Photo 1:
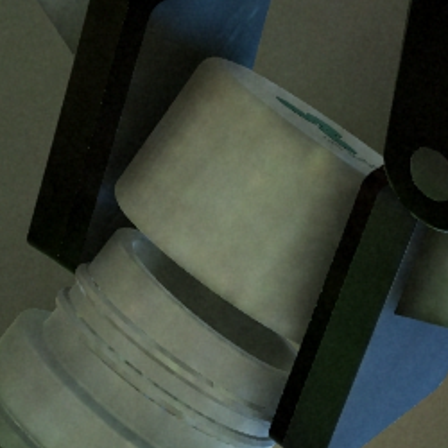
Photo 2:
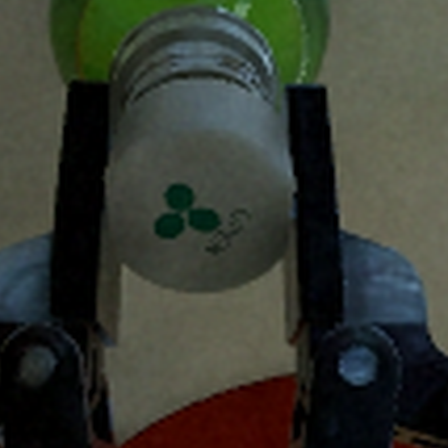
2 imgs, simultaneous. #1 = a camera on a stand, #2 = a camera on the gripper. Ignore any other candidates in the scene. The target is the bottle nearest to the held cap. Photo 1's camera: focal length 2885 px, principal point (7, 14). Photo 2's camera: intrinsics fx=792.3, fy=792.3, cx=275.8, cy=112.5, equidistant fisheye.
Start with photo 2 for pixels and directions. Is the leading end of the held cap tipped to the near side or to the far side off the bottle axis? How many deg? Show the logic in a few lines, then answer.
Leading end at (201, 160)
10 mm back along its center line: (199, 191)
If it were straight, that would be at (203, 192)
The difference has a component of 0.5 px to the near side
At about 5.6 px/mm, that's 0.5 / 5.6 = 0.1 mm
Its rear end leans asin(0.1 / 10) = 1° that way, so its leading end points to the far side
Answer: 1° to the far side
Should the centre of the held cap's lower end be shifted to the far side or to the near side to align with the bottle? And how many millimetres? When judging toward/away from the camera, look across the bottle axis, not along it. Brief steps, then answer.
Photo 2: leading end at (201, 160), bottle at (196, 137)
Photo 1: leading end at (233, 278), bottle at (216, 304)
Let g be the gap along the axis, d the offset away from photo 2's camera, and s the offset to the right in photo 2
s ≈ 0.4 mm
In photo 2 it looks 3.7 mm out along the axis: 0.46 g + 0.89 d = 3.7
In photo 1 it looks 3.1 mm out along the axis: 0.98 g - 0.18 d - 0.06 s = 3.1
Solving: g = 3.6 mm, d = 2.3 mm
Answer: 2.3 mm to the near side
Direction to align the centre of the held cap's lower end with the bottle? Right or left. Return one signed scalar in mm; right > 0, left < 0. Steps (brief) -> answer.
Leading end at (201, 160), bottle at (196, 137)
Gap along the axis ≈ 3.6 mm
Pushed straight on, it lands at (200, 149)
Its miss has a component of 2.5 px right
Scale that way ≈ 6.0 px/mm
Offset = 2.5 / 6.0 = 0.4 mm
Answer: -0.4
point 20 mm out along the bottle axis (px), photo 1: (338, 149)
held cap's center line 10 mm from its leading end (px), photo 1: (290, 196)
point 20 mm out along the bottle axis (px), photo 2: (201, 201)
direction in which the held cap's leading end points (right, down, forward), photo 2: [-0.06, -0.43, 0.90]
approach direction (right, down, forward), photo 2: [-0.12, -0.44, 0.89]
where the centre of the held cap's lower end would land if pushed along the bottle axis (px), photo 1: (211, 306)
